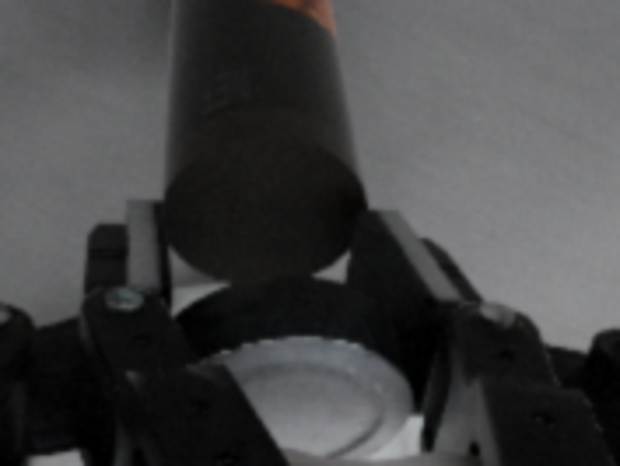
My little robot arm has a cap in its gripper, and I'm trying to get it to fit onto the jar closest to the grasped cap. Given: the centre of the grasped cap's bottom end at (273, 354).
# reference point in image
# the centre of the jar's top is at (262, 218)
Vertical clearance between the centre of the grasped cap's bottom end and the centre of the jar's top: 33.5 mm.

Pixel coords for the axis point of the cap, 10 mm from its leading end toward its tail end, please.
(281, 404)
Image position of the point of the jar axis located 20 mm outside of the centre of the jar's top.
(267, 295)
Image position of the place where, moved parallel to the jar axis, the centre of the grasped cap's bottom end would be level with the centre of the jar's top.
(264, 216)
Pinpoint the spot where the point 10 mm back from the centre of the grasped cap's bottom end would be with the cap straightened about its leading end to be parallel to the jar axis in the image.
(276, 404)
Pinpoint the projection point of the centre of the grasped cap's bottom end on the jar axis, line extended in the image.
(270, 355)
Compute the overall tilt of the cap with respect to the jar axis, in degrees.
4°
